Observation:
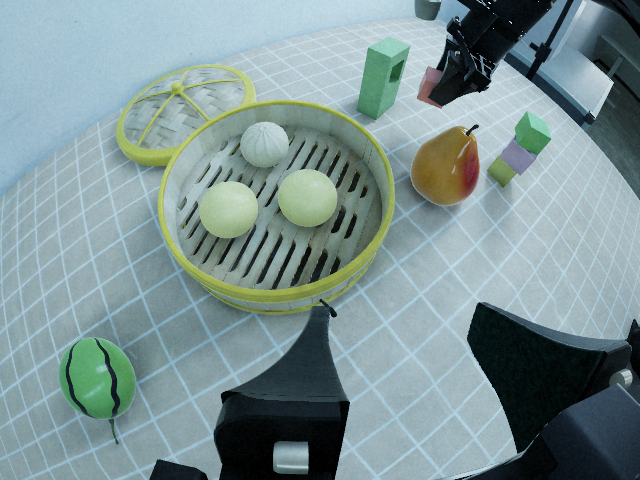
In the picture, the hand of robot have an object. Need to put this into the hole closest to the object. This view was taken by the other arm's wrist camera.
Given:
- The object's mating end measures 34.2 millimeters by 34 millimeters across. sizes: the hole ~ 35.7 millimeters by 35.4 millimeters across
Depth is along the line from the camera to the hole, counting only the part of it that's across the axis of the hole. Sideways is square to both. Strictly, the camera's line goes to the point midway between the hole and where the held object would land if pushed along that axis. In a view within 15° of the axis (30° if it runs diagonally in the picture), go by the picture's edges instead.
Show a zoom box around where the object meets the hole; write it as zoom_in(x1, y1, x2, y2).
zoom_in(370, 30, 470, 130)
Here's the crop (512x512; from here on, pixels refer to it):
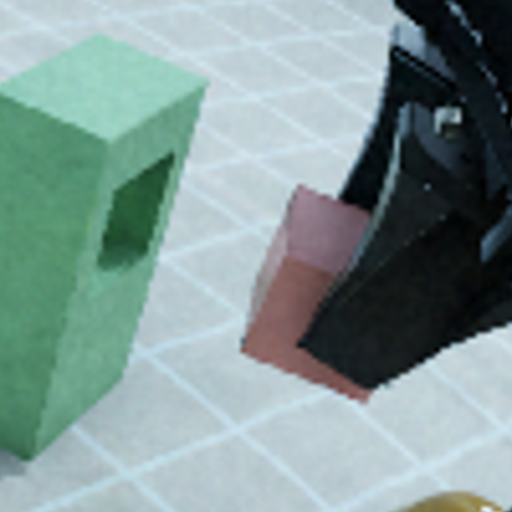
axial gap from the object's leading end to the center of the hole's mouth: 37.7 mm
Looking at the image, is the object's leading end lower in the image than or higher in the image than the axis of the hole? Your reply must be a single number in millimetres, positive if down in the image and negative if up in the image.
-6.1
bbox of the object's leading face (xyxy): [237, 181, 297, 354]
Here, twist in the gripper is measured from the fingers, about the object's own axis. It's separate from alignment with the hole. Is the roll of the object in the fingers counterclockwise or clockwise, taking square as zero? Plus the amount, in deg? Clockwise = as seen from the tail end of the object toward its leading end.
3° counterclockwise
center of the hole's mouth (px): (132, 224)
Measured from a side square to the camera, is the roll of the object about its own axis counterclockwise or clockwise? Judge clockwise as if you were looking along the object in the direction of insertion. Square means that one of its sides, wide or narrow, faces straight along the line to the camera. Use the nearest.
counterclockwise
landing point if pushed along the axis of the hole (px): (134, 200)
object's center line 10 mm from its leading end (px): (305, 282)
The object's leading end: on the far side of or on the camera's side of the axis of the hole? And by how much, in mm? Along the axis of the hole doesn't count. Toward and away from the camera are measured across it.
Can't tell exactly from this view: somewhere between 13.0 mm to the camera's side and 6.0 mm to the far side. I'd look again from closer, or from another side.
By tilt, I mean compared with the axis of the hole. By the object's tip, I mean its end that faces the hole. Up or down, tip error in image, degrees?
Down 6°
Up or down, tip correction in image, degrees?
Up 6°
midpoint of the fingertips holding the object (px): (331, 321)
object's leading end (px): (267, 267)
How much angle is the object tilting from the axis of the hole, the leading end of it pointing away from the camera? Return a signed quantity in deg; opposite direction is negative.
-18
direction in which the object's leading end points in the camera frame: [-0.94, -0.34, 0.04]
